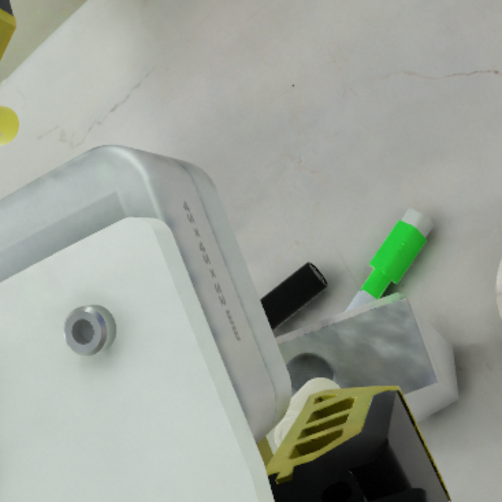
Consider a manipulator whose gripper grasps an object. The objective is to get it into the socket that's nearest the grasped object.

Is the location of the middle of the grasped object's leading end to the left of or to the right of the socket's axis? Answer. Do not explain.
right
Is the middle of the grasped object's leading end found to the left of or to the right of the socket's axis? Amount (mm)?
right, 4 mm
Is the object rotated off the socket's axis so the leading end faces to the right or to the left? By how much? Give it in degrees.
Can't tell exactly from this view: probably between 22 deg left and 23 deg right. A closer look or another angle would help.
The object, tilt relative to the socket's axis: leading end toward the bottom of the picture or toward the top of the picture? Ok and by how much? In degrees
Can't tell exactly from this view: somewhere between 12 deg up and 33 deg down. I'd look again from closer, or from another side.
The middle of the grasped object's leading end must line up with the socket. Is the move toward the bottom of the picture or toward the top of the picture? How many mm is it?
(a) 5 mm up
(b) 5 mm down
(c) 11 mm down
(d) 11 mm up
a
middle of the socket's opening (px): [308, 380]
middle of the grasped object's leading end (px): [321, 401]
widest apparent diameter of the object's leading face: 49 px
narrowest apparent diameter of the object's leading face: 47 px
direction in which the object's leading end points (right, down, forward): [0.20, -0.23, 0.95]
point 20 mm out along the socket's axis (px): [307, 390]
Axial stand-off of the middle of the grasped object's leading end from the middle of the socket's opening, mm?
Hard to tell from nearly end-on: about 0 to 24 mm. A side view would help.
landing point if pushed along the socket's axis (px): [321, 397]
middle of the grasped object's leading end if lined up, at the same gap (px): [308, 384]
